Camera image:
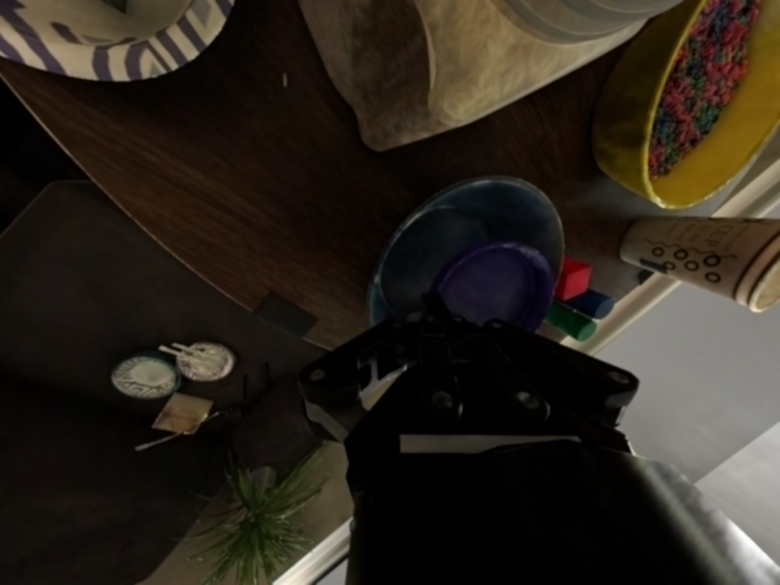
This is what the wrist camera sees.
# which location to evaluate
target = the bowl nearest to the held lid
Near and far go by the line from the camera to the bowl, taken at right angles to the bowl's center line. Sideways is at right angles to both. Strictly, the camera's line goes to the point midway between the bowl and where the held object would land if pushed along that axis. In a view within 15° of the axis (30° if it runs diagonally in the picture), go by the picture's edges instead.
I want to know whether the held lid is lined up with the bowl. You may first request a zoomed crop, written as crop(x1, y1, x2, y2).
crop(190, 80, 590, 480)
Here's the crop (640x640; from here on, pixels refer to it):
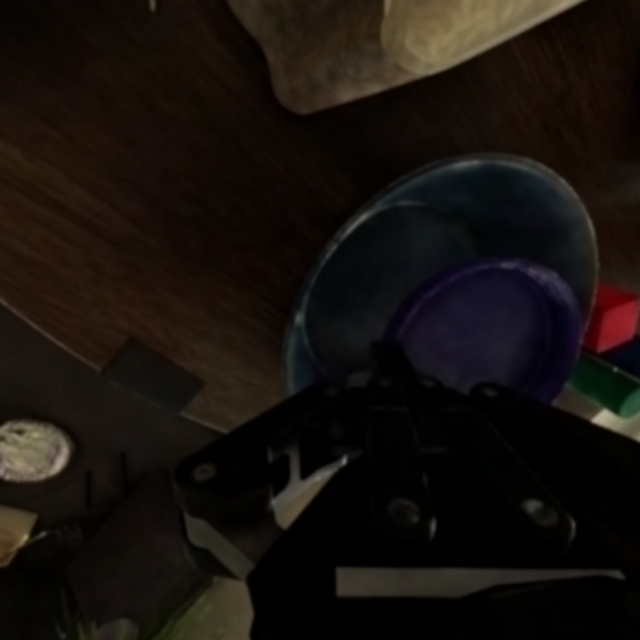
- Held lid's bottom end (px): (466, 352)
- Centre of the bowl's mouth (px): (451, 347)
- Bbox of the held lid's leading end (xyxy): [376, 257, 551, 430]
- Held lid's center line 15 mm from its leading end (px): (484, 365)
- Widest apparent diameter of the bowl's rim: 349 px
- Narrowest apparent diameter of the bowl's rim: 254 px
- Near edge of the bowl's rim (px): (325, 257)
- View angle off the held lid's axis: 40 degrees
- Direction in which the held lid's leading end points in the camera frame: [-0.18, -0.38, 0.91]
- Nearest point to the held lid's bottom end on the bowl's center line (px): (462, 355)
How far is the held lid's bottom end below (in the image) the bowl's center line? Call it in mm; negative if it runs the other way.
-3
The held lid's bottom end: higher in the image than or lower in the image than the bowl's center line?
Higher
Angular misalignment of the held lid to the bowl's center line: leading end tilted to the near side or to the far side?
Far side
